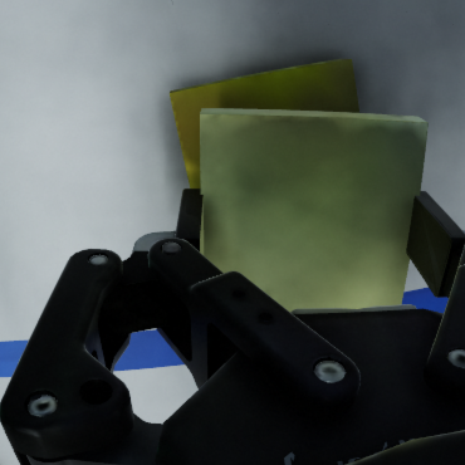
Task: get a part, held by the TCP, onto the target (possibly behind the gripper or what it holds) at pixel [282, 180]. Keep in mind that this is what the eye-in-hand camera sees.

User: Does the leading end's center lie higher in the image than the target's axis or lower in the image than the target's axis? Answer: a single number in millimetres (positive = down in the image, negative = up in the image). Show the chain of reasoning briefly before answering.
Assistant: Leading end at (308, 215), target at (282, 180)
Gap along the axis ≈ 31.4 mm
Pushed straight on, it lands at (289, 192)
Its miss has a component of 11.6 px down in the image
Scale that way ≈ 2.3 px/mm
Offset = 11.6 / 2.3 = 5.0 mm
Answer: +5.0
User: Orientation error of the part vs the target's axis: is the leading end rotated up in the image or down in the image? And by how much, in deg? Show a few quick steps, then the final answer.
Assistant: Leading end at (308, 215)
10 mm back along its center line: (313, 226)
If it were straight, that would be at (316, 224)
The difference has a component of 1.4 px down in the image
At about 2.76 px/mm, that's 1.4 / 2.76 = 0.5 mm
Its tail end leans asin(0.5 / 10) = 3° that way, so its leading end points up in the image
Answer: Up, 3°
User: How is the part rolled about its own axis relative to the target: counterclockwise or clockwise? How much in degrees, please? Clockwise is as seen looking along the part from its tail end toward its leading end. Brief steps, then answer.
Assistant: Across its leading end, its midline runs from (201, 214) to (407, 216)
Matched to the target, that would run from (203, 234) to (408, 196)
So it's rolled about 12° clockwise
Answer: Clockwise, 12°
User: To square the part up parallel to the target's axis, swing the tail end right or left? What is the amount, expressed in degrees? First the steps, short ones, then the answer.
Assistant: Leading end at (308, 215)
10 mm back along its center line: (313, 226)
If it were straight, that would be at (316, 224)
The difference has a component of 2.6 px left
At about 2.8 px/mm, that's 2.6 / 2.8 = 0.9 mm
Its tail end leans asin(0.9 / 10) = 5° that way, so its leading end points right
Answer: Right, 5°
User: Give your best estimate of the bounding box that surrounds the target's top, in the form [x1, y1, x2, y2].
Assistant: [167, 57, 375, 295]
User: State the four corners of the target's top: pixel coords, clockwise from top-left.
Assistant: (167, 92), (352, 57), (375, 256), (213, 295)
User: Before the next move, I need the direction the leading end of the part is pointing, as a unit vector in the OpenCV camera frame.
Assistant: [-0.01, -0.34, 0.94]
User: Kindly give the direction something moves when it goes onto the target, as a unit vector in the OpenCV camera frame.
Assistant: [-0.10, -0.29, 0.95]
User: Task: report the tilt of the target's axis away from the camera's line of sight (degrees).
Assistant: 19°
